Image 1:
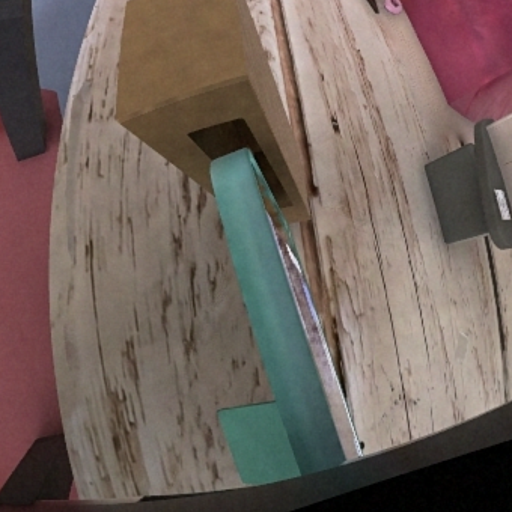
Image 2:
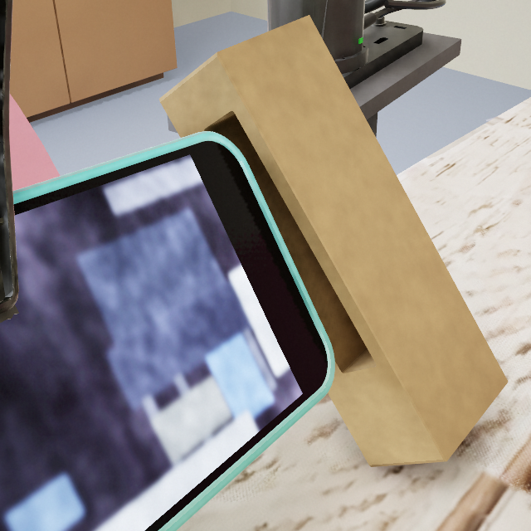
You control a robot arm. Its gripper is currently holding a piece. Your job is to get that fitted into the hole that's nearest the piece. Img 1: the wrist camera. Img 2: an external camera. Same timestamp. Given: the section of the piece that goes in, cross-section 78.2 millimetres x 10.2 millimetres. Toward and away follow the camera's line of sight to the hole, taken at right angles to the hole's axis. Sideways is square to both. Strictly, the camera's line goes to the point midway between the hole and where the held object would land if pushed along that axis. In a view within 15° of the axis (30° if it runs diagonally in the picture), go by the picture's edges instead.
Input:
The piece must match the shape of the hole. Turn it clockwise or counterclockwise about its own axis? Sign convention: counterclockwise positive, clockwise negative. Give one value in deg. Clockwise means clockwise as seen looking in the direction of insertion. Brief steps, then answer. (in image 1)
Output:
Across its leading end, its midline runs from [242, 199] to [270, 189]
Matched to the hole, that would run from [243, 199] to [270, 189]
So it's rolled about 2° clockwise
So: 2
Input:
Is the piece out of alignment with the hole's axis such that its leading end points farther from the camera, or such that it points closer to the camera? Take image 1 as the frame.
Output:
farther
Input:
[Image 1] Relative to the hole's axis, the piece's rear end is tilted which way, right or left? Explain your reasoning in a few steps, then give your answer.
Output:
Leading end at [256, 194]
50 mm back along its center line: [301, 337]
If it were straight, that would be at [281, 341]
The difference has a component of 20.5 px right
At about 3.15 px/mm, that's 20.5 / 3.15 = 6.5 mm
Its rear end leans asin(6.5 / 50) = 7° that way, so its leading end points left
So: right
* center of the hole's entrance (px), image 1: [255, 179]
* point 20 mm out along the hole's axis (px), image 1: [264, 235]
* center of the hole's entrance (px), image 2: [289, 248]
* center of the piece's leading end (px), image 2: [277, 256]
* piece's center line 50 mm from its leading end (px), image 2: [159, 324]
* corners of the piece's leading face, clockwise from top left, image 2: [216, 159], [241, 145], [338, 353], [310, 361]
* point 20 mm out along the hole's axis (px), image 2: [245, 279]
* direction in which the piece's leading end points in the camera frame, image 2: [0.56, -0.33, 0.76]
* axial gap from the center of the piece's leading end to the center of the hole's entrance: 5.6 mm
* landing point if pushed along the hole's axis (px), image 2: [288, 247]
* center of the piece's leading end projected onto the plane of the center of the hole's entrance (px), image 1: [254, 179]
